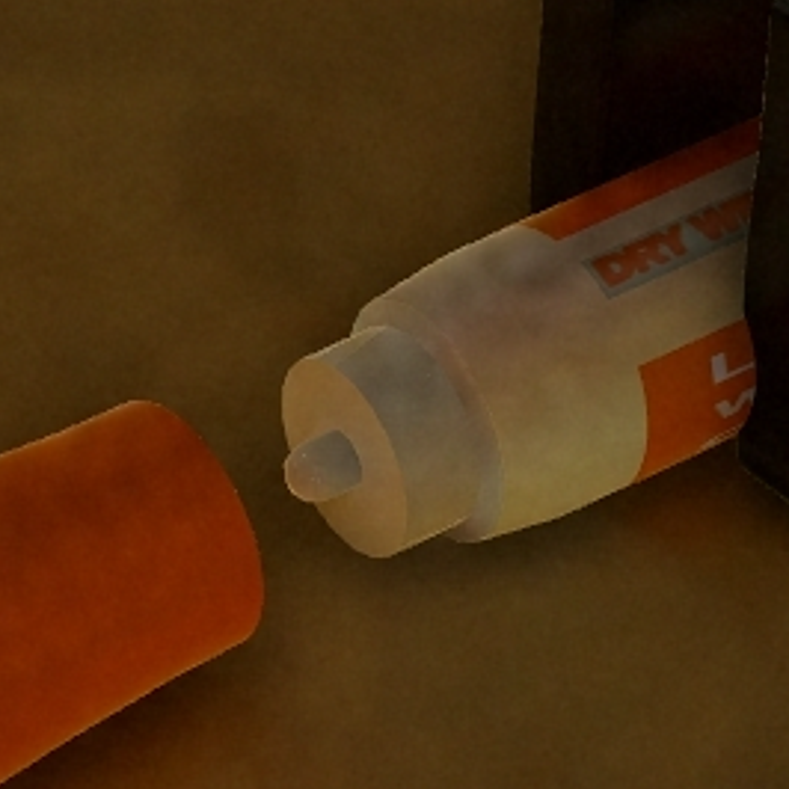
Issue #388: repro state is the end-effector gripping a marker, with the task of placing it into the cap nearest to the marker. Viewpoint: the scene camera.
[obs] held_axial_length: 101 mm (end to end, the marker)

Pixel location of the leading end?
[289, 483]
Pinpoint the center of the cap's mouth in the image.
[183, 523]
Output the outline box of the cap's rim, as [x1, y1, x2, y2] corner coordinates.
[112, 413, 255, 632]
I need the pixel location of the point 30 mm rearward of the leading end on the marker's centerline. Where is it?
[692, 300]
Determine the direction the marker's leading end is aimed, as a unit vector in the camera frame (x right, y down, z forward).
[-0.81, 0.39, -0.44]
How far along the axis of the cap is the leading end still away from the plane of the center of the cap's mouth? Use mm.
8 mm
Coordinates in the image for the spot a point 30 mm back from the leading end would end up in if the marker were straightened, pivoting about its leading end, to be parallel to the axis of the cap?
[682, 294]
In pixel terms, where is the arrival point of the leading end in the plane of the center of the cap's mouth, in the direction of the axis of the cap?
[176, 537]
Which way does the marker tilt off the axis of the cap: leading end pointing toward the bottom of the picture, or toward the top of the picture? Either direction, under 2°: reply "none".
none
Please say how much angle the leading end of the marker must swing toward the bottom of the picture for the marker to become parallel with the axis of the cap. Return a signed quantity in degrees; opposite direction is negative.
1
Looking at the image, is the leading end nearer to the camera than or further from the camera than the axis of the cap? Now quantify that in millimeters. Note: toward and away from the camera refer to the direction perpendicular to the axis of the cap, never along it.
further, 2 mm
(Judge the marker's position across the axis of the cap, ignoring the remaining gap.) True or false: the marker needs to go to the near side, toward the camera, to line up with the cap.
True
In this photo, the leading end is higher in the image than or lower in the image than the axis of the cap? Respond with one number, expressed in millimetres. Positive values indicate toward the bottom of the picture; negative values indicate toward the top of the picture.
1
